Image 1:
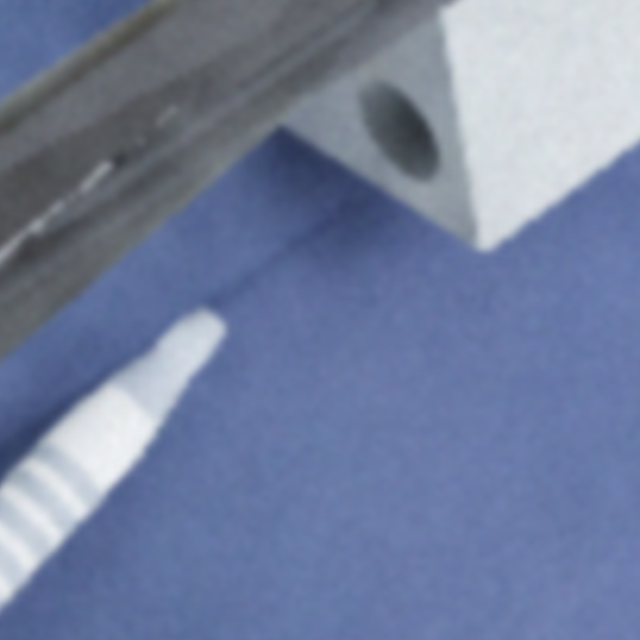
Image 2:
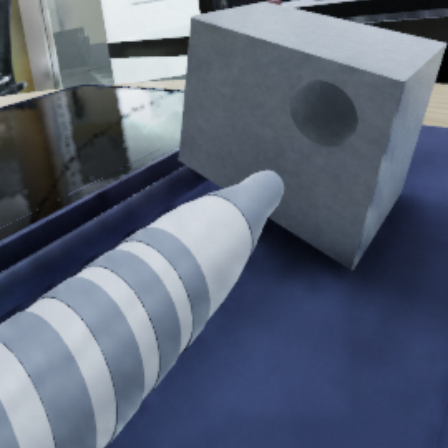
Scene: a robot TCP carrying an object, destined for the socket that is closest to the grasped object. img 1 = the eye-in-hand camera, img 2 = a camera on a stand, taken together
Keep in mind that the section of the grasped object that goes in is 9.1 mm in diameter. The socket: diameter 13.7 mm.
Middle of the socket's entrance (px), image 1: (398, 130)
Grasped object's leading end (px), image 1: (215, 316)
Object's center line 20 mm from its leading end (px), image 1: (96, 443)
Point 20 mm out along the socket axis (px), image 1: (260, 228)
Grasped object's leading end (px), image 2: (272, 182)
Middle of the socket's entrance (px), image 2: (321, 113)
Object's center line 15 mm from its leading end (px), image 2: (217, 232)
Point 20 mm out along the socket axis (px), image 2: (270, 150)
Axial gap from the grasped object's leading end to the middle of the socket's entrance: 29.3 mm
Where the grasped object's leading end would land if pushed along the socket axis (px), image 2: (351, 116)
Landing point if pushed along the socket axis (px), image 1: (416, 173)
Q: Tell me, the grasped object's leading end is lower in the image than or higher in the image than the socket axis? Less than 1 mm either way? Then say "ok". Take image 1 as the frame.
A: Lower
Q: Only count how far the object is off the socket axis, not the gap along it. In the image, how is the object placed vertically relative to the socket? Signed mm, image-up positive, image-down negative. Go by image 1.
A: -5.1 mm
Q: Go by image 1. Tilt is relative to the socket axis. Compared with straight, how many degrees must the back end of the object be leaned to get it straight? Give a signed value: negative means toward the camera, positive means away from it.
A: +2°
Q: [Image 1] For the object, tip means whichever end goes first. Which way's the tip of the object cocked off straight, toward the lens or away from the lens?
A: Away
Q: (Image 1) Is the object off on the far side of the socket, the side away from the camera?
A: Yes
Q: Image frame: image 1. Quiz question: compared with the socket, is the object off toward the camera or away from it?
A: Away from it
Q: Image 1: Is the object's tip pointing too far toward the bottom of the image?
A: No
